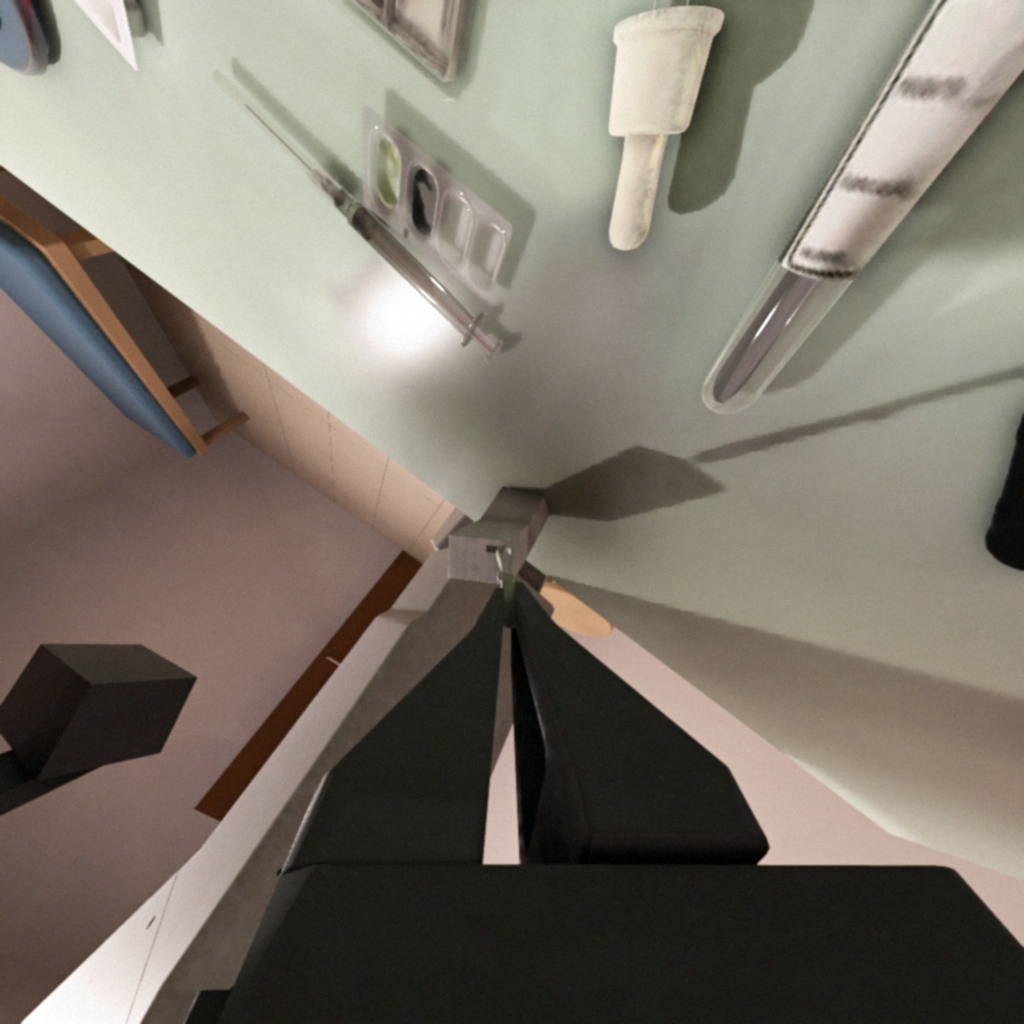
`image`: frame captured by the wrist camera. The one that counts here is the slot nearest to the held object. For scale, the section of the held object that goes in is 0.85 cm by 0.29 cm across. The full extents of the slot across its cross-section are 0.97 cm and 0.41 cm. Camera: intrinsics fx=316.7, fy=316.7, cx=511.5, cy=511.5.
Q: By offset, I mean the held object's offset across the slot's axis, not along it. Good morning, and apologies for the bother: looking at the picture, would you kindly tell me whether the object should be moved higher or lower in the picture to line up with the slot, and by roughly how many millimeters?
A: Lower, by 2.2 mm
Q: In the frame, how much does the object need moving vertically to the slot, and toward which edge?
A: 2.2 mm, toward the bottom edge
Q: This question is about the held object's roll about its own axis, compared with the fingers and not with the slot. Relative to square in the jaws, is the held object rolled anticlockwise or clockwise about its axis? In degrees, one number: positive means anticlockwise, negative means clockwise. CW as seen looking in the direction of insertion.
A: -5
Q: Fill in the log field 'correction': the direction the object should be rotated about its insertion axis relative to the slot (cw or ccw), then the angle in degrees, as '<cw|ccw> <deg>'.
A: ccw 7
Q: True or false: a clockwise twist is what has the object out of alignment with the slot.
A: True
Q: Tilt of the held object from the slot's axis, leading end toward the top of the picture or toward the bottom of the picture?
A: Up
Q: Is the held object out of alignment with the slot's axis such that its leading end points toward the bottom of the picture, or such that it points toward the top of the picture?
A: Up
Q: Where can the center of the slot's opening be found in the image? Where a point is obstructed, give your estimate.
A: (494, 549)
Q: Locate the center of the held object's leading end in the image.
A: (504, 547)
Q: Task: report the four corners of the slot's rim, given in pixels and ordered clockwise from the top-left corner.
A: (486, 545), (503, 546), (502, 553), (486, 552)
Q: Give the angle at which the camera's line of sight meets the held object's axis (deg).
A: 16
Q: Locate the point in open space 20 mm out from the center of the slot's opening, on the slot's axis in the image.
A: (483, 559)
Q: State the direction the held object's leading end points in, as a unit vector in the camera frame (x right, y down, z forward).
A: [-0.04, -0.18, 0.98]
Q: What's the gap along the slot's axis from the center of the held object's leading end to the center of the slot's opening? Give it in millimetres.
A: 1.9 mm
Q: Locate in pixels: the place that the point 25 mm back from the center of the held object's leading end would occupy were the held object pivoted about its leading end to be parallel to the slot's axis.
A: (491, 559)
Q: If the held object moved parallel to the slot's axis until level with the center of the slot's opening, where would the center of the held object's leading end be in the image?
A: (505, 546)
